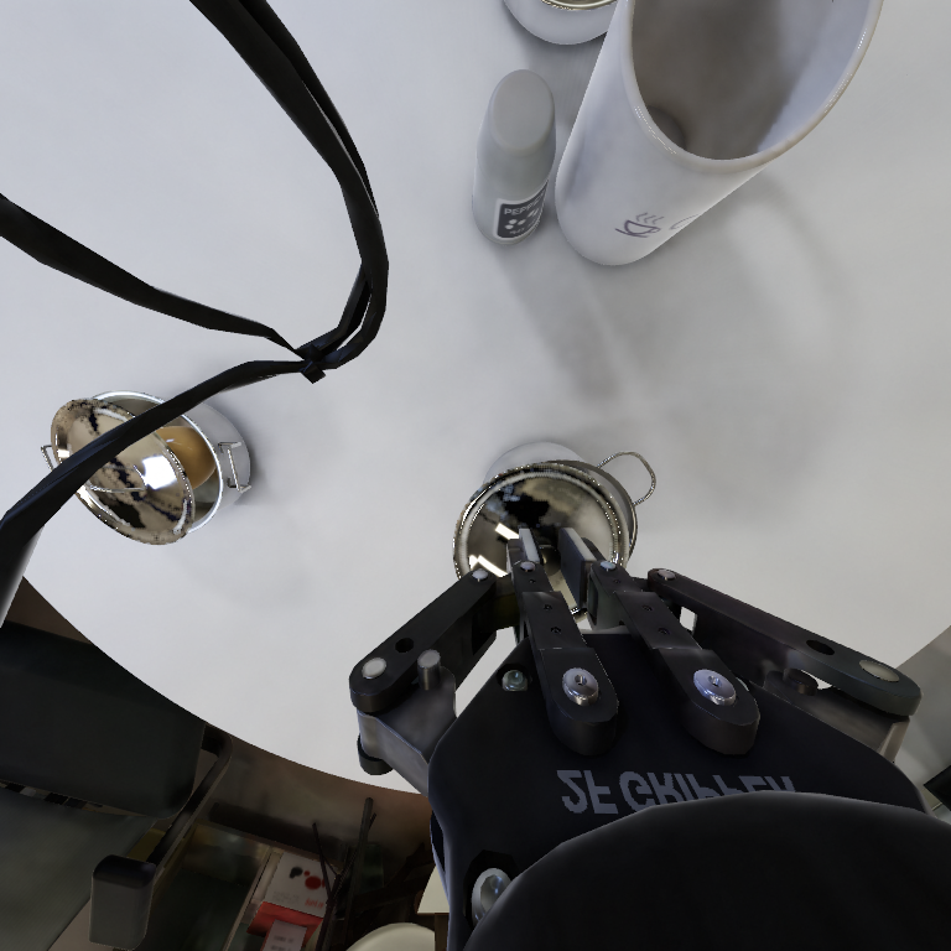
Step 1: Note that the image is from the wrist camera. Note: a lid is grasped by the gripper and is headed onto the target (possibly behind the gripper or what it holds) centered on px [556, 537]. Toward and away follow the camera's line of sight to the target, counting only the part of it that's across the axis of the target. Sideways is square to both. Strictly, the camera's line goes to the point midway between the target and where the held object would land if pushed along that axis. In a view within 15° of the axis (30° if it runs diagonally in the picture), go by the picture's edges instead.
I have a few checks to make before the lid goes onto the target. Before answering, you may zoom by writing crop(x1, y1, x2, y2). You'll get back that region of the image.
crop(310, 380, 710, 780)
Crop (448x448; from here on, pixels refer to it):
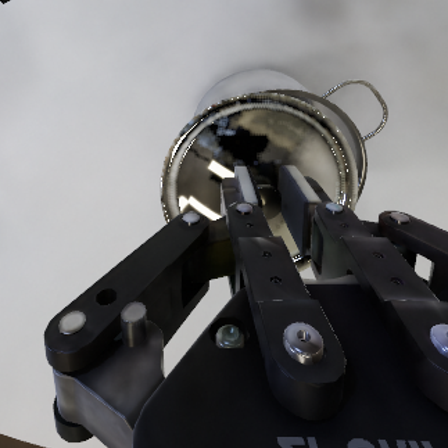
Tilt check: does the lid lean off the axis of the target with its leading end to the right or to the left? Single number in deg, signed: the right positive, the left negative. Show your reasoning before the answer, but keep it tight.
Leading end at (257, 188)
10 mm back along its center line: (261, 196)
If it were straight, that would be at (261, 199)
The difference has a component of 1.4 px to the right
At about 2.11 px/mm, that's 1.4 / 2.11 = 0.7 mm
Its rear end leans asin(0.7 / 10) = 4° that way, so its leading end points to the left
Answer: -4
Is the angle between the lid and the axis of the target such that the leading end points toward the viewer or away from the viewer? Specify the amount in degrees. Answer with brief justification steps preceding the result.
Leading end at (257, 188)
10 mm back along its center line: (261, 196)
If it were straight, that would be at (261, 199)
The difference has a component of 2.5 px toward the viewer
At about 1.85 px/mm, that's 2.5 / 1.85 = 1.4 mm
Its rear end leans asin(1.4 / 10) = 8° that way, so its leading end points away from the viewer
Answer: 8° away
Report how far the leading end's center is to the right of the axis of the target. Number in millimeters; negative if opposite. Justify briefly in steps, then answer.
Leading end at (257, 188), target at (276, 176)
Gap along the axis ≈ 9.7 mm
Pushed straight on, it lands at (253, 179)
Its miss has a component of 22.3 px to the left
Scale that way ≈ 1.91 px/mm
Offset = 22.3 / 1.91 = 11.7 mm
Answer: -11.7
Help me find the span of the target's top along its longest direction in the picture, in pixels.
182
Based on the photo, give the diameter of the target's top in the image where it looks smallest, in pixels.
159
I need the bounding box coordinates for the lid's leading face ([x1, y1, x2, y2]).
[173, 105, 341, 266]
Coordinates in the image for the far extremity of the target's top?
(304, 245)
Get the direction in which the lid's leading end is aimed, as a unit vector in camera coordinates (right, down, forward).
[0.01, -0.14, 0.99]
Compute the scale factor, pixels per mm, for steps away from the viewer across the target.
1.7
